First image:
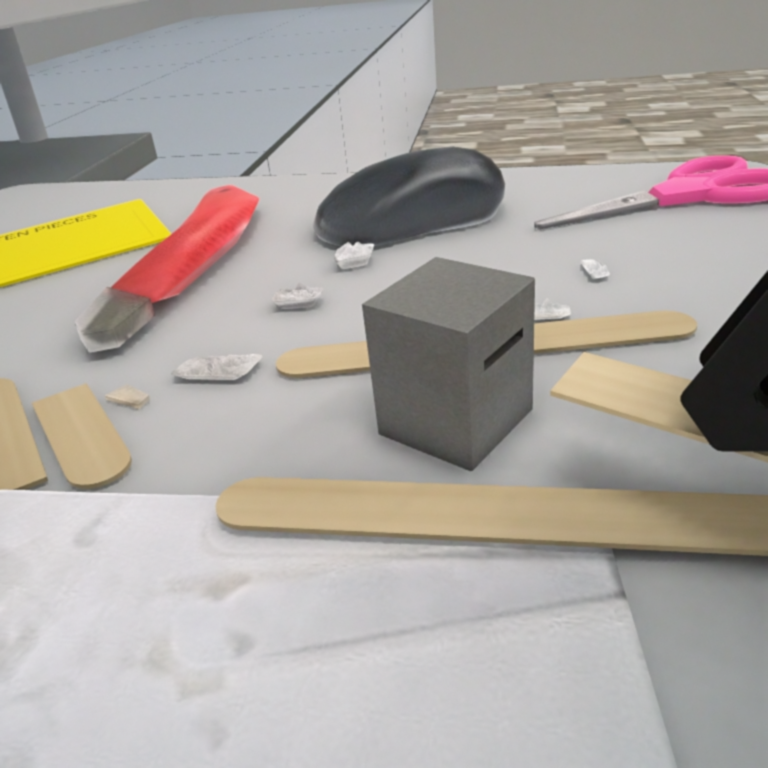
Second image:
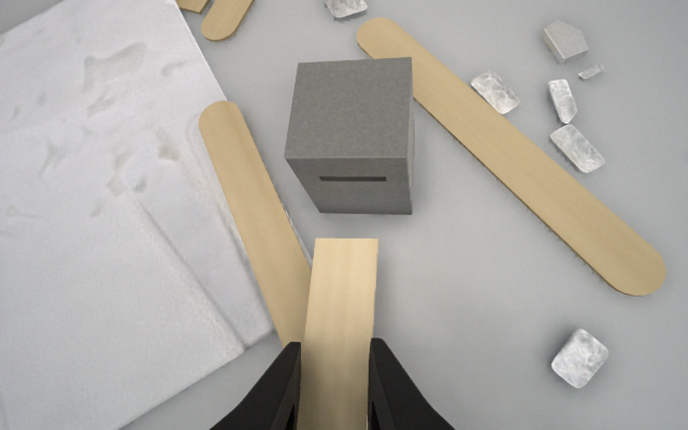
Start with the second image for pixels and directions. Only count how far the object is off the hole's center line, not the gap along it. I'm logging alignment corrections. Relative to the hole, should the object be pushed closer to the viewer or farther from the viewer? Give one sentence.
It should be pushed closer to the viewer.
